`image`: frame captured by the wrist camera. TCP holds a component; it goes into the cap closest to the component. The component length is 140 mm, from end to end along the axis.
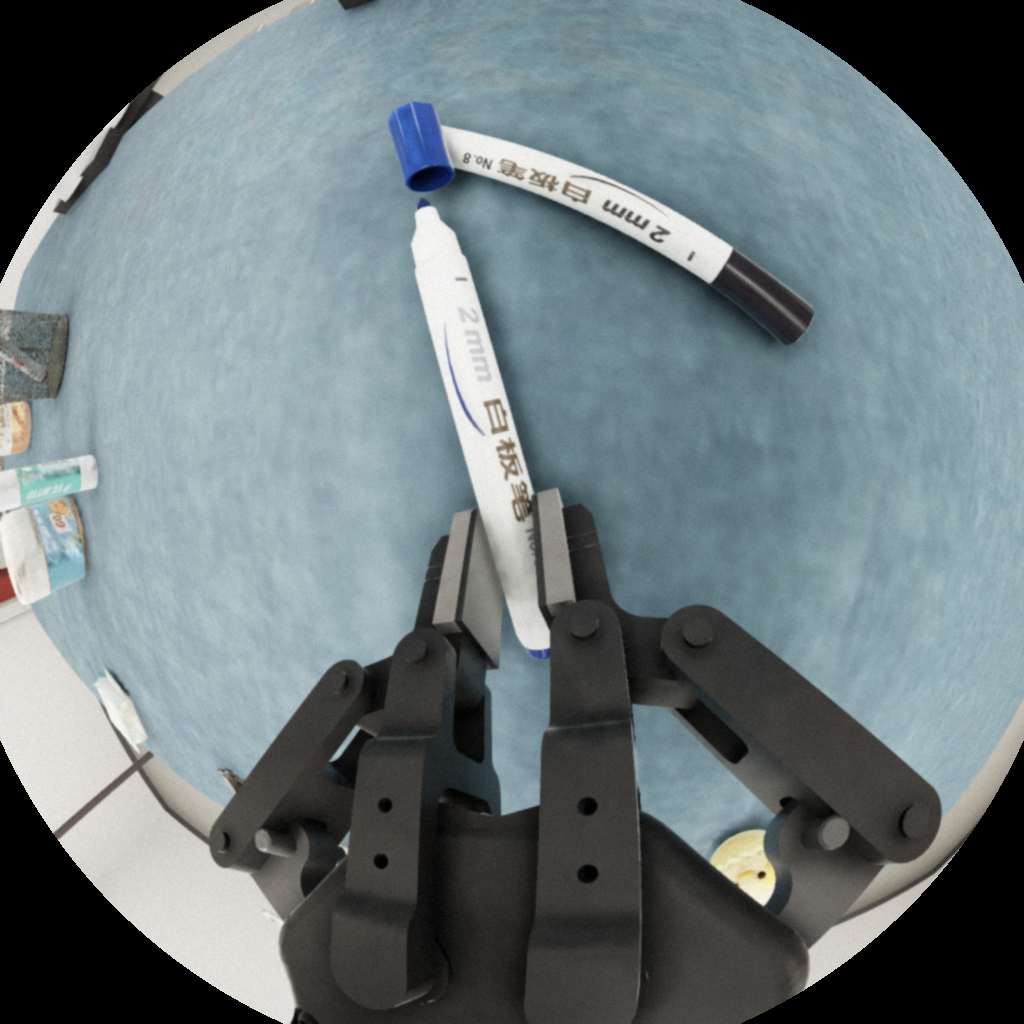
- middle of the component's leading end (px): (421,199)
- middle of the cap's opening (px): (430,179)
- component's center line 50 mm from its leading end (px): (461,340)
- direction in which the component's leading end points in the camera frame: [-0.27, -0.95, -0.16]
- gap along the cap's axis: 5.3 mm
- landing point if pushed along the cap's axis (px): (418,186)
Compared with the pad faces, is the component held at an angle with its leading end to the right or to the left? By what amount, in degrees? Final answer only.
left, 0.2 degrees
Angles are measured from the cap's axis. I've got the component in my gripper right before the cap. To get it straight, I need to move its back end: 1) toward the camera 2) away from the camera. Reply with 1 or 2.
2
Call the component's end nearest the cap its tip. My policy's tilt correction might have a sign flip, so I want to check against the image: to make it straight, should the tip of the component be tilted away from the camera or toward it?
The tip should be tilted toward the camera.
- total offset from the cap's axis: 4.7 mm
